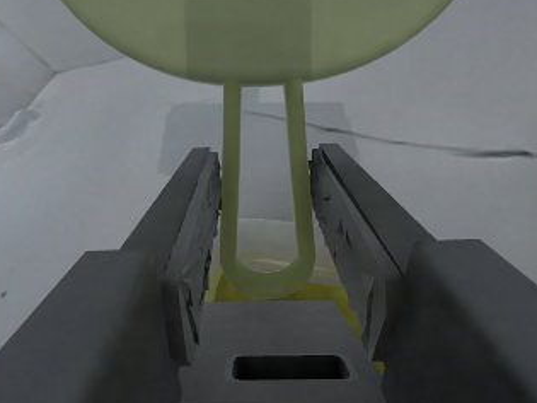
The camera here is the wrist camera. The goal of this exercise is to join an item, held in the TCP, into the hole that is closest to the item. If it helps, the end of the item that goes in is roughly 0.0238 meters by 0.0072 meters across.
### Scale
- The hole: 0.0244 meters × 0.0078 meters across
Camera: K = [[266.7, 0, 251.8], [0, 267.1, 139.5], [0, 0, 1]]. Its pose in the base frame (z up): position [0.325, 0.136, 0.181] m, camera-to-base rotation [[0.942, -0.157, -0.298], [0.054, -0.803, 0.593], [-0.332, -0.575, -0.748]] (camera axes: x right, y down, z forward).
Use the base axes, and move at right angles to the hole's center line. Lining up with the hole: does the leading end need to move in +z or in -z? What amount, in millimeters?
6 mm +z
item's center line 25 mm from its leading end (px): (265,196)
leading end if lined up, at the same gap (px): (287,307)
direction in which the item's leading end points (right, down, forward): [0.03, 1.00, 0.06]
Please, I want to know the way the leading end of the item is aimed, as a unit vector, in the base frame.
[-0.14, -0.76, -0.63]
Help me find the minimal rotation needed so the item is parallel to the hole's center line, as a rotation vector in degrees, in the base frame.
[-13, -1, 4]
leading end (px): (268,293)
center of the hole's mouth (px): (289,366)
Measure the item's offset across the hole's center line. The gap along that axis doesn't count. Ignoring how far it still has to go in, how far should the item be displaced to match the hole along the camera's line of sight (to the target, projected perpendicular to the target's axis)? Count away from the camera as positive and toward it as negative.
-8 mm
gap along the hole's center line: 12 mm
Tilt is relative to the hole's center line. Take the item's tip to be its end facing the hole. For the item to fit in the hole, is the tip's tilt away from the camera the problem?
Yes
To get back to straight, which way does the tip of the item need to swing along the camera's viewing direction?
Toward the camera
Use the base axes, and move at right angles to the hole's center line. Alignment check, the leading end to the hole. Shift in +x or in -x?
+x
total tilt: 14°
